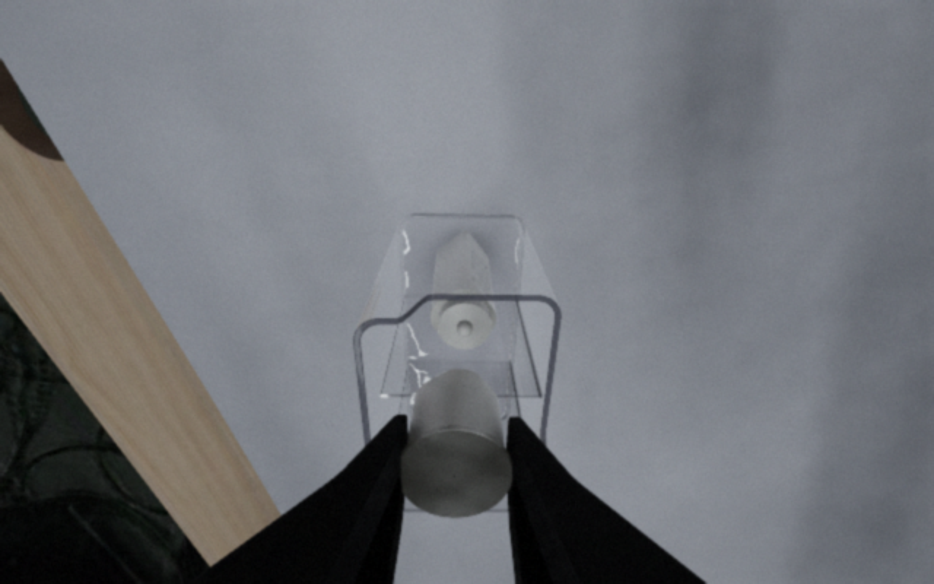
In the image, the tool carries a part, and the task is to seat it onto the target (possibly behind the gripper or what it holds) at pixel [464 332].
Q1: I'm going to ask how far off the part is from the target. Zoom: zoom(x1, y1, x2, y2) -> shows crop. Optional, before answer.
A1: zoom(320, 290, 550, 520)
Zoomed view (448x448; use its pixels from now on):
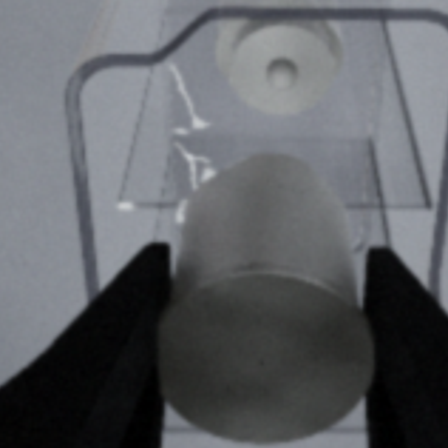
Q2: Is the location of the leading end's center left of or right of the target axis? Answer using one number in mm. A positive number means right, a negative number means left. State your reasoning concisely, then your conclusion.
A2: Leading end at (266, 223), target at (281, 82)
Gap along the axis ≈ 33.1 mm
Pushed straight on, it lands at (267, 98)
Its miss has a component of 13.8 px left
Scale that way ≈ 5.57 px/mm
Offset = 13.8 / 5.57 = 2.5 mm
Answer: -2.5
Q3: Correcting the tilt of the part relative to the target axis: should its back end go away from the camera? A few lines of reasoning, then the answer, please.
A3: If it were straight, the part would be seen about 41° from end-on
It's seen about 37° from end-on
Its back end leans 41 - 37 = 4° toward the camera, so its leading end points away from the camera
Answer: Yes
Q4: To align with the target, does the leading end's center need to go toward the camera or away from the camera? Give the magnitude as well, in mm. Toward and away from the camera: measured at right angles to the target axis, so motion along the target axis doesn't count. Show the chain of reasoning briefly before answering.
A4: Leading end at (266, 223), target at (281, 82)
Gap along the axis ≈ 33.1 mm
Pushed straight on, it lands at (267, 98)
Its miss has a component of 15.3 px away from the camera
Scale that way ≈ 4.74 px/mm
Offset = 15.3 / 4.74 = 3.2 mm
Answer: Toward, 3.2 mm
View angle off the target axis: 32°
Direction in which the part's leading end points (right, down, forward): [-0.01, -0.39, 0.92]
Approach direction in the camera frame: [-0.01, -0.45, 0.89]
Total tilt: 4°
